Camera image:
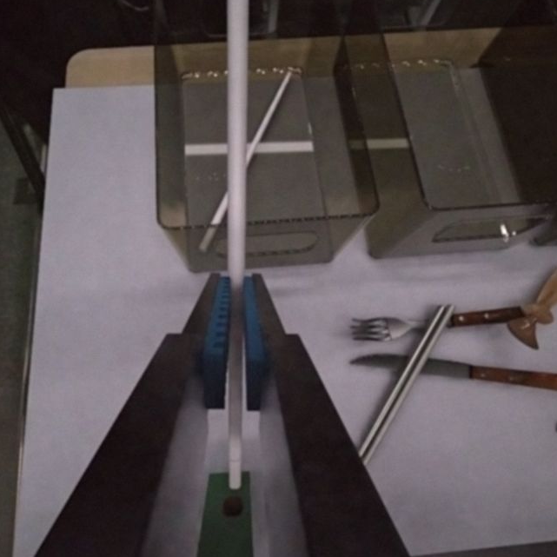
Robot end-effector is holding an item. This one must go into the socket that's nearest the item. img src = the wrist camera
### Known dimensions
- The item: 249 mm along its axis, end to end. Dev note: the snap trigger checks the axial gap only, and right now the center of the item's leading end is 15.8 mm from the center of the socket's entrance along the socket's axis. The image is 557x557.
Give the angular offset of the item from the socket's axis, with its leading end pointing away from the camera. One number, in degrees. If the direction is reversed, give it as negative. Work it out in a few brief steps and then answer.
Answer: If it were straight, the item would be seen about 41° from end-on
It's seen about 30° from end-on
Its rear end leans 41 - 30 = 11° nearer to the camera, so its leading end points further from the camera
Answer: +11

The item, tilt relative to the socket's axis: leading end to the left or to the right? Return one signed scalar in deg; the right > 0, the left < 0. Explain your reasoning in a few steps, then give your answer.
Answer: Leading end at (234, 483)
50 mm back along its center line: (235, 425)
If it were straight, that would be at (229, 412)
The difference has a component of 4.5 px to the right
At about 1.85 px/mm, that's 4.5 / 1.85 = 2.4 mm
Its rear end leans asin(2.4 / 50) = 3° that way, so its leading end points to the left
Answer: -3
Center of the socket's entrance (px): (233, 506)
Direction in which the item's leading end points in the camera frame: [-0.02, 0.91, 0.42]
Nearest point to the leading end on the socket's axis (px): (231, 486)
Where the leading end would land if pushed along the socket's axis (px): (236, 503)
